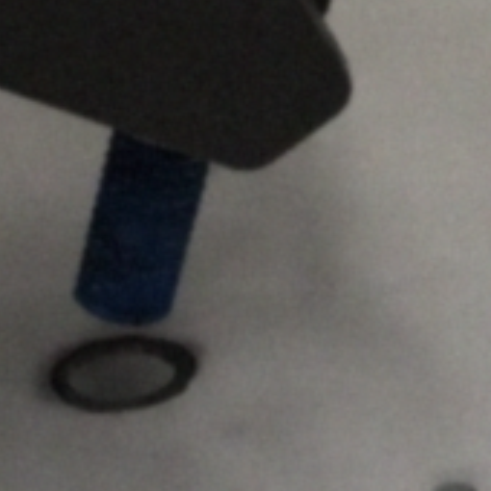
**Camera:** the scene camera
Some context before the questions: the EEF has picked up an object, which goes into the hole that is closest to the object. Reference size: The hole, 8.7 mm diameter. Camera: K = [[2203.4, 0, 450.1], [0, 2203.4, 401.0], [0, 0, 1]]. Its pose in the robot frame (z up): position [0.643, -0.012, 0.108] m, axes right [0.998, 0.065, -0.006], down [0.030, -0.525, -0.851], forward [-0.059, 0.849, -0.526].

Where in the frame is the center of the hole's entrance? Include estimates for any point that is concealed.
(121, 372)

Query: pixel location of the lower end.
(122, 299)

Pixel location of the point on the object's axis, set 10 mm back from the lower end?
(148, 196)

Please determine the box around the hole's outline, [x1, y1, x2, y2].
[67, 345, 174, 400]

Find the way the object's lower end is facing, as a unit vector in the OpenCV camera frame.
[-0.29, 0.80, 0.52]

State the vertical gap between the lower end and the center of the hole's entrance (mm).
4.4 mm

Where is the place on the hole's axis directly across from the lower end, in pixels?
(116, 325)

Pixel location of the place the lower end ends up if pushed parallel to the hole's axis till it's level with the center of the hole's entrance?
(127, 346)

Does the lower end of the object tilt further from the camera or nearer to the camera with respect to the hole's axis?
further

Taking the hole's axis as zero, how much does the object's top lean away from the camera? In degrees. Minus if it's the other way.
-4

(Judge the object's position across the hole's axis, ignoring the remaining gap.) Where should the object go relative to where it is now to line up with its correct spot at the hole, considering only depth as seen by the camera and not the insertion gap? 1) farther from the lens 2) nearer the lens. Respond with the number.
2

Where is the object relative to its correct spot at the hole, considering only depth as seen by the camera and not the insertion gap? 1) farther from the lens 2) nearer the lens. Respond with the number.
1

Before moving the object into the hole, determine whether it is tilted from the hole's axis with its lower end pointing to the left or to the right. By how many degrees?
left, 16°

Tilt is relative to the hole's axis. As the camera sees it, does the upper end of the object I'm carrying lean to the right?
Yes

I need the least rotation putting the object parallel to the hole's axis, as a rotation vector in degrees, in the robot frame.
[0, -17, 0]

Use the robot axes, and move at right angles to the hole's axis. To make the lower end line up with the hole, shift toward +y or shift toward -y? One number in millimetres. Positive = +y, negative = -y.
-4.1

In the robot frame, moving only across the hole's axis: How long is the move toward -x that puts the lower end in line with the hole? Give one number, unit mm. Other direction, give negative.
-0.3

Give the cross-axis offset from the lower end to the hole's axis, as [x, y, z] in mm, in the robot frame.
[0.3, -4.1, 0.0]
